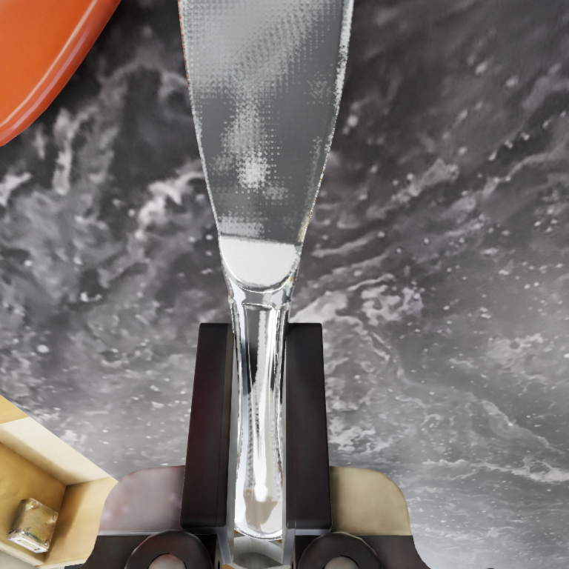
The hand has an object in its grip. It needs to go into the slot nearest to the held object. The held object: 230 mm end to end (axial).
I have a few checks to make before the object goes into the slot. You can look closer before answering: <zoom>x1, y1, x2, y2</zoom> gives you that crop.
<zoom>160, 369, 360, 569</zoom>
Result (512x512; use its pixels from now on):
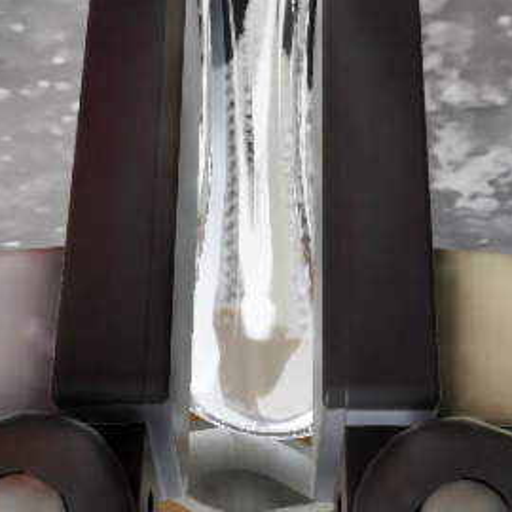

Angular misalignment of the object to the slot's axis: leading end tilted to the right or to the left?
left

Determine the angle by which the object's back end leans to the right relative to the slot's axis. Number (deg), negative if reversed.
+2

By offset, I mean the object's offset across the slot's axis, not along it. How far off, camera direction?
4.4 mm too far from the camera.

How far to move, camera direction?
4.4 mm toward the camera.
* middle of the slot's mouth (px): (235, 469)
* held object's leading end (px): (257, 423)
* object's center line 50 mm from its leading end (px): (252, 223)
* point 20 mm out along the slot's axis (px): (226, 404)
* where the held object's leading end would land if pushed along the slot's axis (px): (258, 427)
